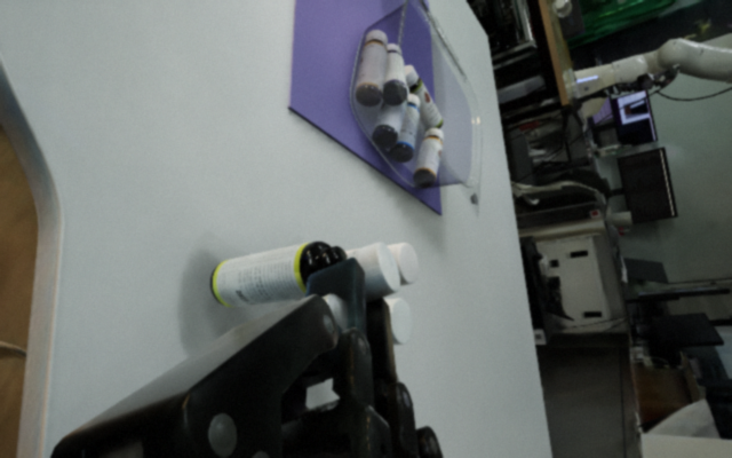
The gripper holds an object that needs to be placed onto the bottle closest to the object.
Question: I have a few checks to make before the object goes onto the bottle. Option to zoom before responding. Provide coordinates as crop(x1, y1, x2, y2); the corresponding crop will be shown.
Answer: crop(310, 230, 430, 350)
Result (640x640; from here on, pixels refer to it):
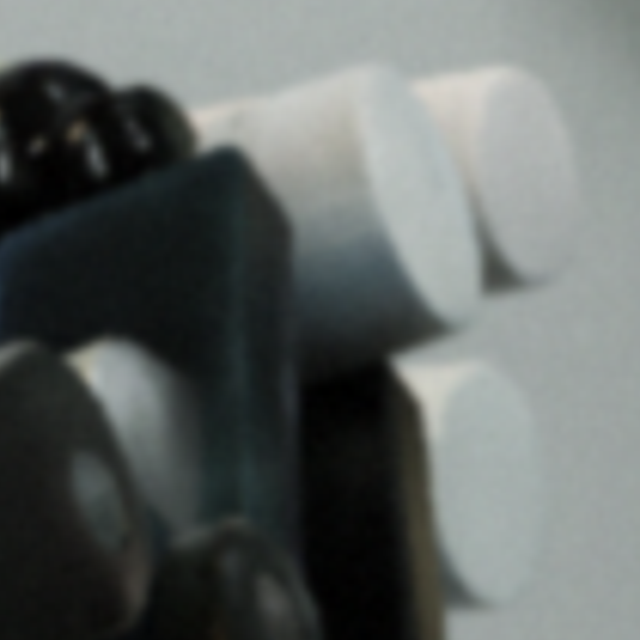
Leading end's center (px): (262, 250)
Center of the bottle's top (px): (153, 186)
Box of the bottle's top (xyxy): [87, 86, 213, 289]
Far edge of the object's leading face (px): (313, 244)
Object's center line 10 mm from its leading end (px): (379, 209)
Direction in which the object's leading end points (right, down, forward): [-0.88, 0.34, 0.33]
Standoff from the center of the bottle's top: 8.1 mm
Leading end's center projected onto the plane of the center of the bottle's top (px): (177, 262)
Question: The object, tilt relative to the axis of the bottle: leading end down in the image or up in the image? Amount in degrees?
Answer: 9.6° down
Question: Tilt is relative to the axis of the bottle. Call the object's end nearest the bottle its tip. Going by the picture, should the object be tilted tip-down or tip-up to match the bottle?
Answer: tip-up
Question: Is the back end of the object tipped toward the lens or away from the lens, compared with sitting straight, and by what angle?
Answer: Away from the lens, 11.6°
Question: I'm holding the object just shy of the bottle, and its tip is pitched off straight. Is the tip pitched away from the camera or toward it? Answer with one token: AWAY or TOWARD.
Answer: TOWARD
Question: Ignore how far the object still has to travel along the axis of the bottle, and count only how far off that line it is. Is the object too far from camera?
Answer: Yes
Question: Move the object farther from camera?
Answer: No
